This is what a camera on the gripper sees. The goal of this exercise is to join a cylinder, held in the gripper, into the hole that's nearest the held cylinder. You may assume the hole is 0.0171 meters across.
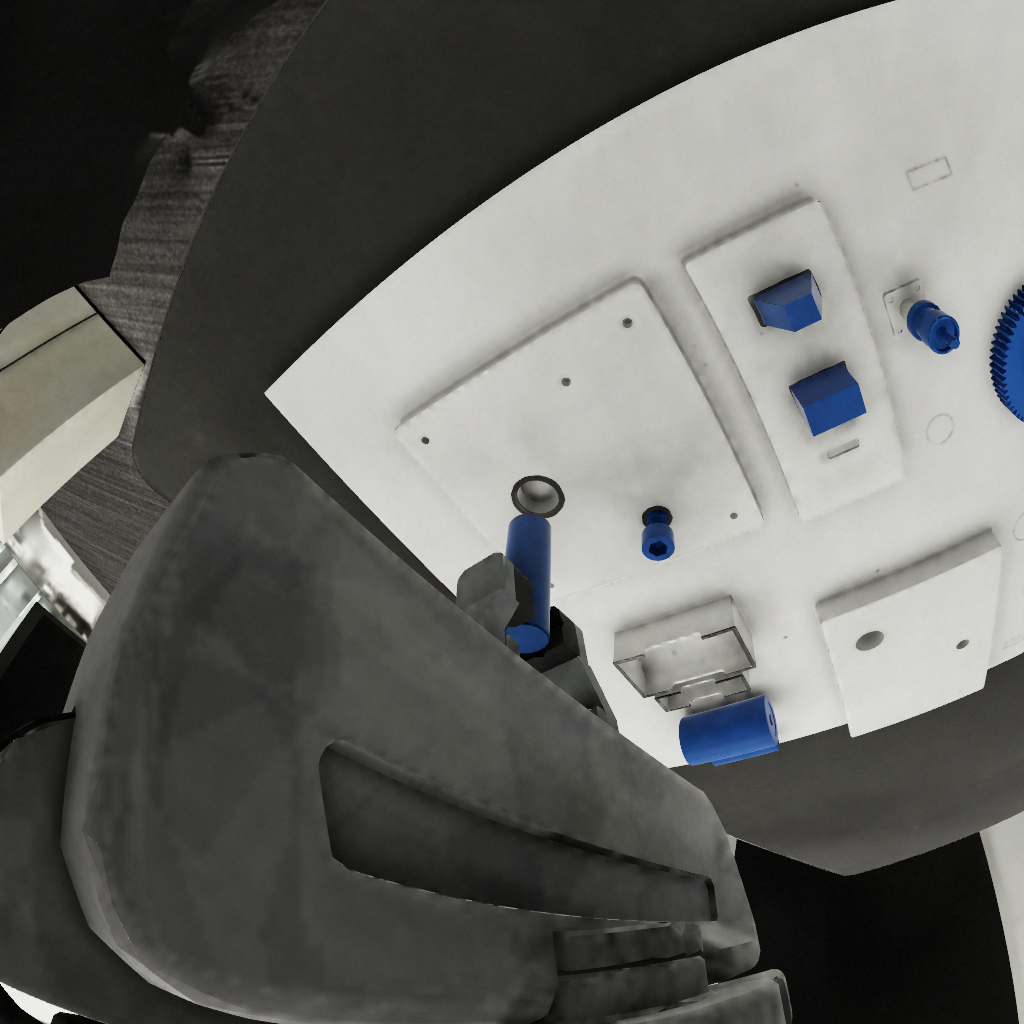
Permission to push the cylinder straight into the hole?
Not yet. Swing the cylinder's back end 7 degrees left, pivoting on its leading end. Move the cylinder 1.8 mm to the far side. Then guide it straight in.
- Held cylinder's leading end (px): (529, 528)
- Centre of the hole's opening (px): (537, 498)
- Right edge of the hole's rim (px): (558, 502)
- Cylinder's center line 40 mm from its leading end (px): (525, 613)
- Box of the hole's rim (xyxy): [516, 480, 558, 514]
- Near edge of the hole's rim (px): (541, 481)
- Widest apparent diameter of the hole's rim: 42 px
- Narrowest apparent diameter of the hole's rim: 33 px
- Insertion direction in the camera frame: [0.18, -0.62, 0.76]
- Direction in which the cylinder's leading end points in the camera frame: [0.06, -0.64, 0.77]
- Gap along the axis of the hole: 21.5 mm
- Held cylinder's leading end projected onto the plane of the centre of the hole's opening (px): (538, 494)
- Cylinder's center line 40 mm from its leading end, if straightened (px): (509, 610)
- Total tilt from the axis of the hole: 7 degrees
